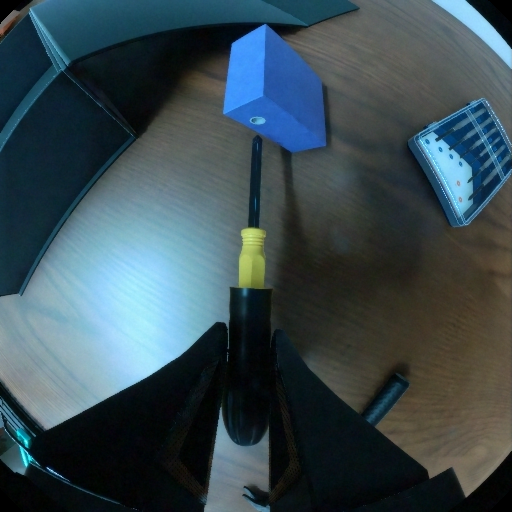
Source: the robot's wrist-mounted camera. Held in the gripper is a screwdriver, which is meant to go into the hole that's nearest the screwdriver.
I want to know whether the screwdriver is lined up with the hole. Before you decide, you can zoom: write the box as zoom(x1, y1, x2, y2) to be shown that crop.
zoom(210, 90, 310, 190)
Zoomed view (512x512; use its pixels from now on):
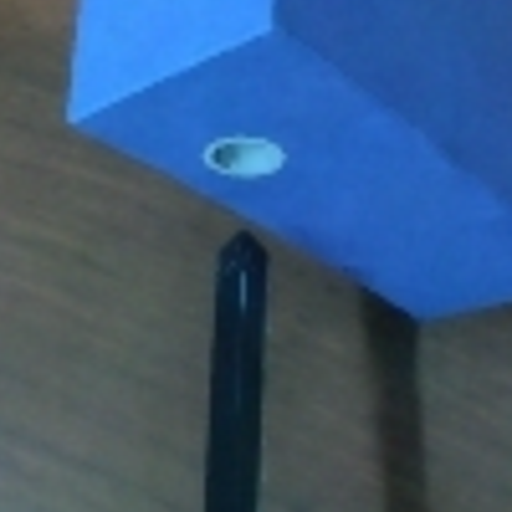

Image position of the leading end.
[244, 233]

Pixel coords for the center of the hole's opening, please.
[244, 157]

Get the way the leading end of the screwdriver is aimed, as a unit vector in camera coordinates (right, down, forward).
[0.04, -0.99, 0.10]

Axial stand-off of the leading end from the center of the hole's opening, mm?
4.9 mm

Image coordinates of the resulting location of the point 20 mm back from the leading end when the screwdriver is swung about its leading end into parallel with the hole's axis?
[236, 429]

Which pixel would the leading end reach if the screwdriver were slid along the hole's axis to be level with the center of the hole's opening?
[245, 188]

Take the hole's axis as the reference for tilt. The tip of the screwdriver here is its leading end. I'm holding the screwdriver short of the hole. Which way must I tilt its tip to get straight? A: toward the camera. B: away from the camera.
A

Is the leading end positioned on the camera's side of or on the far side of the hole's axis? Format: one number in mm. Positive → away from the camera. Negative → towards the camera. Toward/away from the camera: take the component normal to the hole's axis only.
6.1

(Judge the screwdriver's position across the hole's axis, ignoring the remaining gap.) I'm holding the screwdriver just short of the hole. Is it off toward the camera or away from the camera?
It's off away from the camera.
